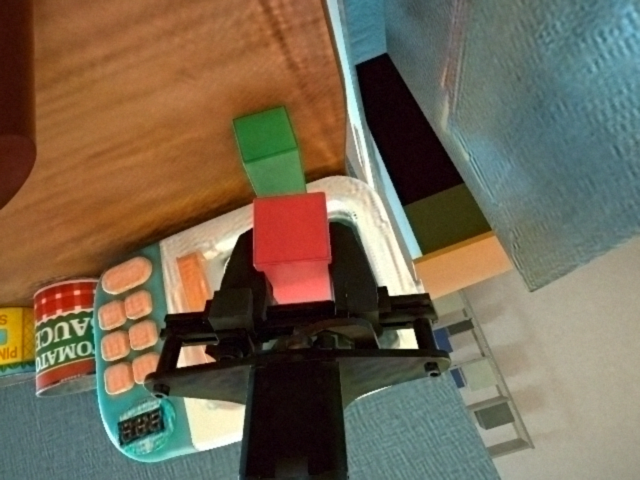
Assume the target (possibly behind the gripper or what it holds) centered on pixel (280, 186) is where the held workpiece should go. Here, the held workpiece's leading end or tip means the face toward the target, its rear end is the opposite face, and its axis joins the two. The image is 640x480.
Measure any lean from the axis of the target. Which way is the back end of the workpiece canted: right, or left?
It's canted left.
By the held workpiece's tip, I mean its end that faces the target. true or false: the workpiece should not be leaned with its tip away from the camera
true
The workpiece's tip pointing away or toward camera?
away
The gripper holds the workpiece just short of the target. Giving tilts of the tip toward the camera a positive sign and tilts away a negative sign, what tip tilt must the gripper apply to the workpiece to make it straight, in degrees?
+2°
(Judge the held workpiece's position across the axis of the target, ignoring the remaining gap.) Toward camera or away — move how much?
25.3 mm away from the camera.
